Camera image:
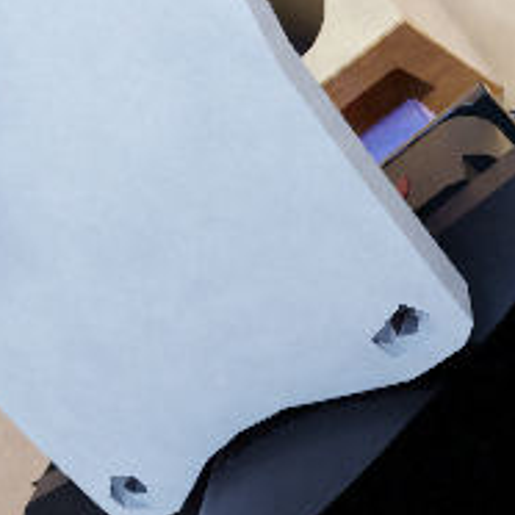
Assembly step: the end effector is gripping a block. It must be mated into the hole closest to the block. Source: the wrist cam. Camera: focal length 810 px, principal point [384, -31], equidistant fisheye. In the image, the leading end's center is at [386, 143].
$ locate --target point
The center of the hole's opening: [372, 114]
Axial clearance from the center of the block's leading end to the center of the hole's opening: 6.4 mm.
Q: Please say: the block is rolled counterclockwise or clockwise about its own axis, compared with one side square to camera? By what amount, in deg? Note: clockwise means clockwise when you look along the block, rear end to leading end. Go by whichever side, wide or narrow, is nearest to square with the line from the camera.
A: counterclockwise, 11.2°
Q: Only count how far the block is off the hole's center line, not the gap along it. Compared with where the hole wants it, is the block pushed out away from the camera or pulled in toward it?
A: Pushed out
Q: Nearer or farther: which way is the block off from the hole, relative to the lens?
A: Farther
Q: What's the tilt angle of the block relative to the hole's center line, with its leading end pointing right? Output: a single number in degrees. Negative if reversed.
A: 0.9
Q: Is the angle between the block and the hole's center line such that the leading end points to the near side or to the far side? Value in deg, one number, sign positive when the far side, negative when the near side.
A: 5.7
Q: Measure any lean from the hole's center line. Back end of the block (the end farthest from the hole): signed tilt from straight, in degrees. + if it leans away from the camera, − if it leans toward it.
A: -5.7°
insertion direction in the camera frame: [-0.52, -0.72, 0.45]
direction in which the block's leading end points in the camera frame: [-0.49, -0.68, 0.54]
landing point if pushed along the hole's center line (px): [373, 122]
